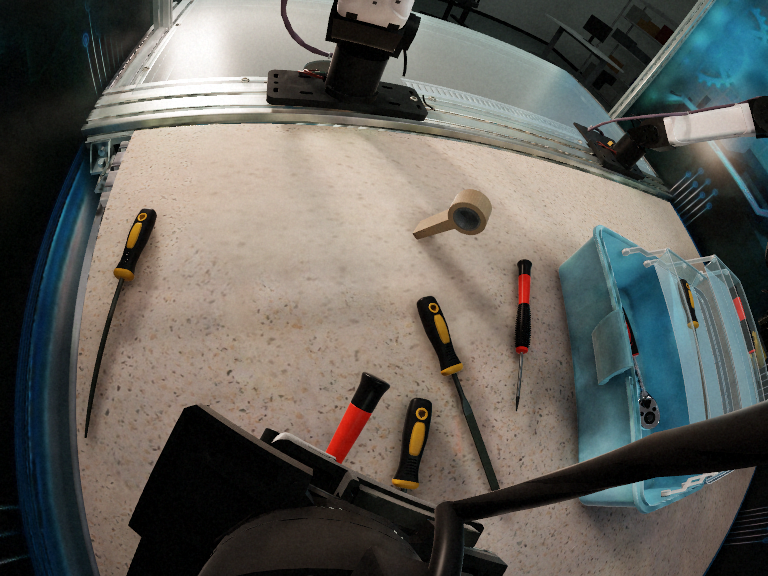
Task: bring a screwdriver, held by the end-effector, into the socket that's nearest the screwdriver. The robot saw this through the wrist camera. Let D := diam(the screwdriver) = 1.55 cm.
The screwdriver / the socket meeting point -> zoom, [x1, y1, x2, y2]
[250, 100, 630, 480]
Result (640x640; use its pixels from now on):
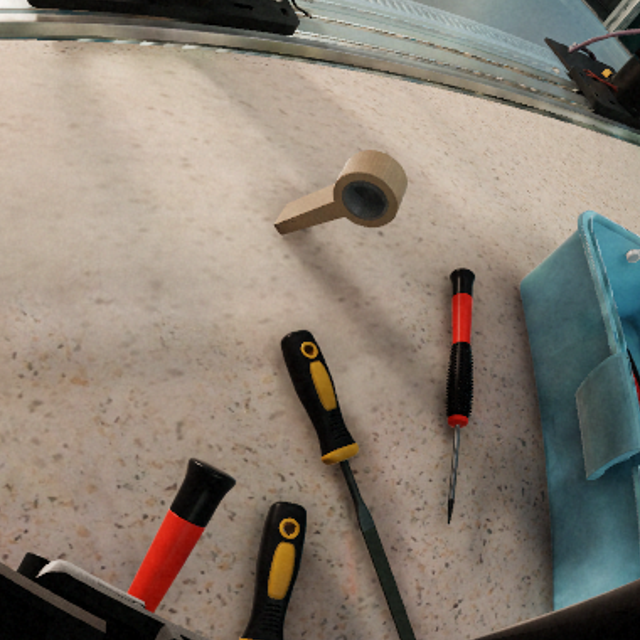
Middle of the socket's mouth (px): (364, 200)
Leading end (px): (215, 466)
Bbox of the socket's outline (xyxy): [344, 183, 385, 217]
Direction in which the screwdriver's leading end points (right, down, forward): [0.46, -0.87, 0.19]
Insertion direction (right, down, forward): [0.44, -0.71, 0.55]
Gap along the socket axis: 146.9 mm
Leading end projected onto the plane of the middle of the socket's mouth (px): (366, 179)
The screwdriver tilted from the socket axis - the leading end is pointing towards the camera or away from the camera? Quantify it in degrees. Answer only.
Towards, 23 deg
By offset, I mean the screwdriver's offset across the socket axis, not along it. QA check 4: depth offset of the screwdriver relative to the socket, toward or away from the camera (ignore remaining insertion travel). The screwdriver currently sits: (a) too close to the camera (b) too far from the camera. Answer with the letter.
a
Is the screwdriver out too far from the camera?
No
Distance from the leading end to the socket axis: 12.0 mm
